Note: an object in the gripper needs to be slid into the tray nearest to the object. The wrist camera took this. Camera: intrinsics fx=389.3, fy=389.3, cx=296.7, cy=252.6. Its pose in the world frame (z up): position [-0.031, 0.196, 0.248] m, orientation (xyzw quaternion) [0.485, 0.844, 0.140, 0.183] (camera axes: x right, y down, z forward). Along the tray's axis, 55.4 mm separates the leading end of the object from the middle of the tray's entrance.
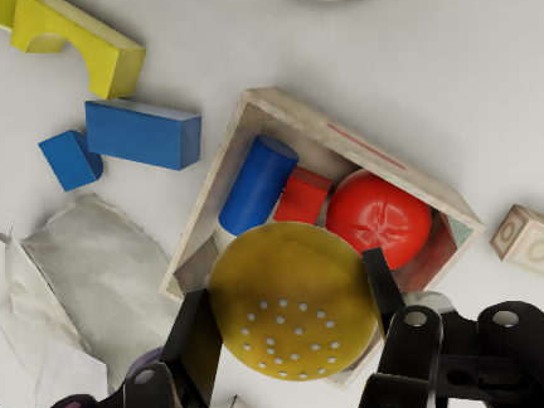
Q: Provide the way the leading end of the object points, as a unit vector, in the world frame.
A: [-0.01, 0.00, -1.00]

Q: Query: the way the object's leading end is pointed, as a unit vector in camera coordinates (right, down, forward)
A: [0.18, -0.42, 0.89]

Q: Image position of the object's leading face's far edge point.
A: [272, 356]

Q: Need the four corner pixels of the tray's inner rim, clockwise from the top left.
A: [248, 98], [473, 230], [342, 386], [165, 289]

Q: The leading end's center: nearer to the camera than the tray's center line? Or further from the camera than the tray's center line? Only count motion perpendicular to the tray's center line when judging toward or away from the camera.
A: nearer

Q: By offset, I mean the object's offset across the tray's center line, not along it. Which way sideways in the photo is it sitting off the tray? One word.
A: right

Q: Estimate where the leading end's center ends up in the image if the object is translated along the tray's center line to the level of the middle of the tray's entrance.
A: [312, 242]

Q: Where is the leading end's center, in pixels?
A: [293, 297]

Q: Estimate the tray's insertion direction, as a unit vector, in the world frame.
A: [0.00, 0.00, -1.00]

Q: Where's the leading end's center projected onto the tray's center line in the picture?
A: [280, 322]

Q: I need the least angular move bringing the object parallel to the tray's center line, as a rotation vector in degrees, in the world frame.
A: [0, 0, 0]

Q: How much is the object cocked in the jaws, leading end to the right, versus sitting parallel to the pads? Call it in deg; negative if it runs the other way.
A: 9.8

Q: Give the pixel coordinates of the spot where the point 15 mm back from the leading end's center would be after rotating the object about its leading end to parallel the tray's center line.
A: [286, 318]

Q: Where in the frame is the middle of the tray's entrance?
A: [302, 263]
